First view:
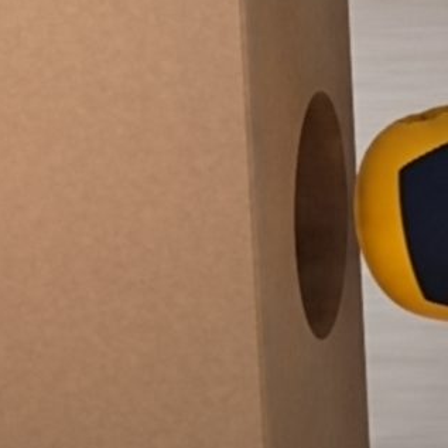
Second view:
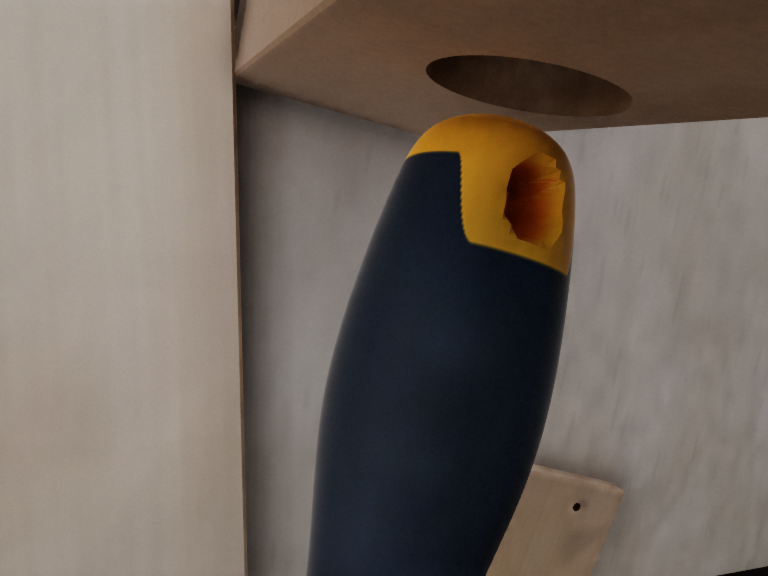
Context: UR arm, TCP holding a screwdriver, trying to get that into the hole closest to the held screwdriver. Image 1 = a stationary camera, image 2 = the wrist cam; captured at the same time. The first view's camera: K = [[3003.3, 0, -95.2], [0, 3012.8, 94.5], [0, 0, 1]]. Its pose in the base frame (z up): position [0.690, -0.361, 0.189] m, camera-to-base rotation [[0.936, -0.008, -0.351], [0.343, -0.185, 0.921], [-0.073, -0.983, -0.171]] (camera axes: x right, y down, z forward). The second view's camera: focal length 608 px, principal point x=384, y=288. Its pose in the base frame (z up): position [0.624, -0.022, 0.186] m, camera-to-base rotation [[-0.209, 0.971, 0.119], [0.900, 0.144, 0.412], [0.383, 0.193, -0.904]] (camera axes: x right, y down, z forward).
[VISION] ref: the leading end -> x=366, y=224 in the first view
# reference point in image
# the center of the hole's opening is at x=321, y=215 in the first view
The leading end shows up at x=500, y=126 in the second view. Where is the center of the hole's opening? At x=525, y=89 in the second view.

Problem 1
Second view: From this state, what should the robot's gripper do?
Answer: Tilt the screwdriver's tail end 11.3 degrees away from the viewer, pivoting on its leading end. Move the screwdriver 2.5 mm to the right and 0.8 mm away from the viewer. Then slide it straight in.
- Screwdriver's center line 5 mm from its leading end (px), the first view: x=401, y=220
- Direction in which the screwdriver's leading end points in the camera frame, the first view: [-0.87, 0.14, 0.48]
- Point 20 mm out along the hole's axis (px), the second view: x=497, y=210
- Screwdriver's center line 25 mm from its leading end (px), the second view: x=464, y=273
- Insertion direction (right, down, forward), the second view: [0.21, -0.97, -0.12]
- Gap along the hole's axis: 6.7 mm
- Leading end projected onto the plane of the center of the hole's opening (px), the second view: x=510, y=85
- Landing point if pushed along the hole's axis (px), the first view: x=318, y=224

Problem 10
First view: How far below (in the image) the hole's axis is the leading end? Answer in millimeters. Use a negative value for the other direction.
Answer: 1.2
